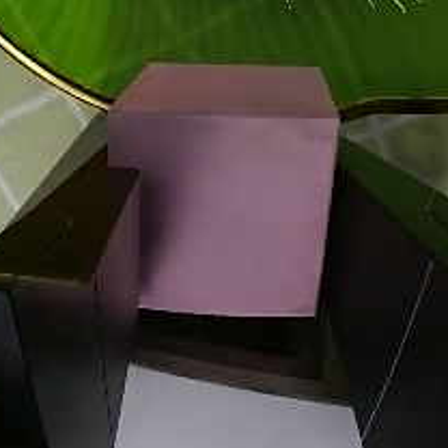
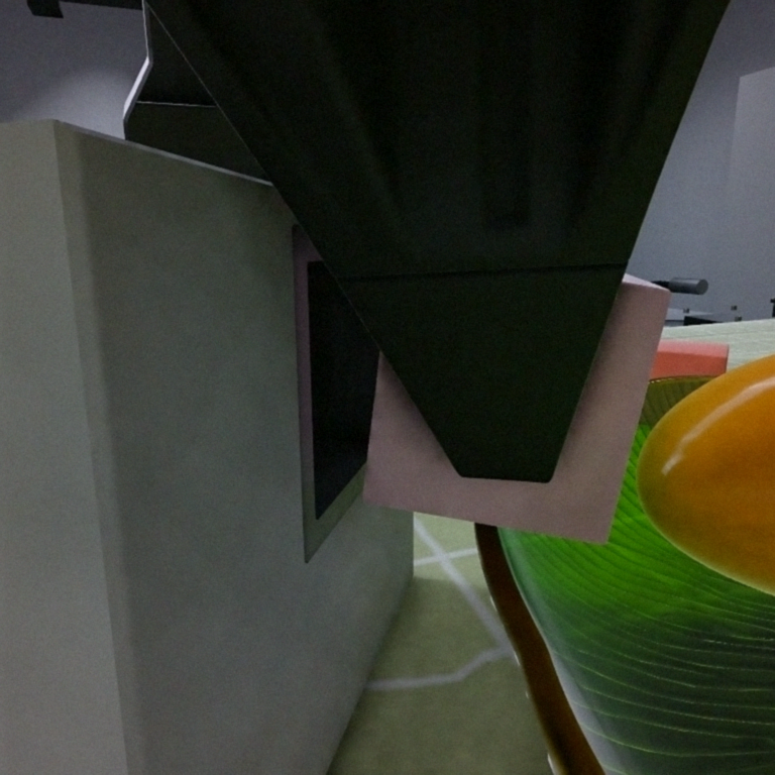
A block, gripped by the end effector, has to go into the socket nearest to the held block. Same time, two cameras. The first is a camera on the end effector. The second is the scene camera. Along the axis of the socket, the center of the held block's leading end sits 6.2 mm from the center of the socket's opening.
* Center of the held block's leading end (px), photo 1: [223, 262]
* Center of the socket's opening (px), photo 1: [219, 277]
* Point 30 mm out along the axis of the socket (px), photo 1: [242, 142]
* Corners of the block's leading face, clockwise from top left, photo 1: [154, 217], [309, 225], [316, 322], [112, 306]
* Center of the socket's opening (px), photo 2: [352, 373]
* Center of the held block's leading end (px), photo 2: [388, 357]
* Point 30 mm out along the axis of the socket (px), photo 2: [544, 382]
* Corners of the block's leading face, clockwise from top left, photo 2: [386, 247], [413, 242], [389, 426], [356, 502]
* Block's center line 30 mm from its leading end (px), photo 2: [582, 386]
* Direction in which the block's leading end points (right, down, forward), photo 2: [-0.98, -0.15, 0.10]
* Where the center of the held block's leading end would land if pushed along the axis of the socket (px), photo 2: [351, 355]
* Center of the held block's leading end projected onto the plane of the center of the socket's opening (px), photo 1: [218, 287]
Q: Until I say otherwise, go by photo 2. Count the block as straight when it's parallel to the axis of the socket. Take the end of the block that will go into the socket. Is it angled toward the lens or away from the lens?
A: Toward the lens
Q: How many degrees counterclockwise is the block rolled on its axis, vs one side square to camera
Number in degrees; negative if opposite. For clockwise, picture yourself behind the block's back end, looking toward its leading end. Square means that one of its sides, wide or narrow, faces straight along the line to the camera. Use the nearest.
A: 13
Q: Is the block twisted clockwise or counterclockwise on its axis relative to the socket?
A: Counterclockwise
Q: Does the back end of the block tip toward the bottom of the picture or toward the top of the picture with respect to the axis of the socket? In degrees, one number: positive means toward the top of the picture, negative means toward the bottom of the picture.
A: -6
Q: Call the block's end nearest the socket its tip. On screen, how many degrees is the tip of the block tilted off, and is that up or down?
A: 6°, up
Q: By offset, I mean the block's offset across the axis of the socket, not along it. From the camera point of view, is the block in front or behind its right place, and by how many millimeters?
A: In front, 1.0 mm
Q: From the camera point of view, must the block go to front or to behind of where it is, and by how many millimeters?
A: To behind, 1.0 mm
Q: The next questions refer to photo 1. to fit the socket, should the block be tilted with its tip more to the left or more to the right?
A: left
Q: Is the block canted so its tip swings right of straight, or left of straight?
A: Right
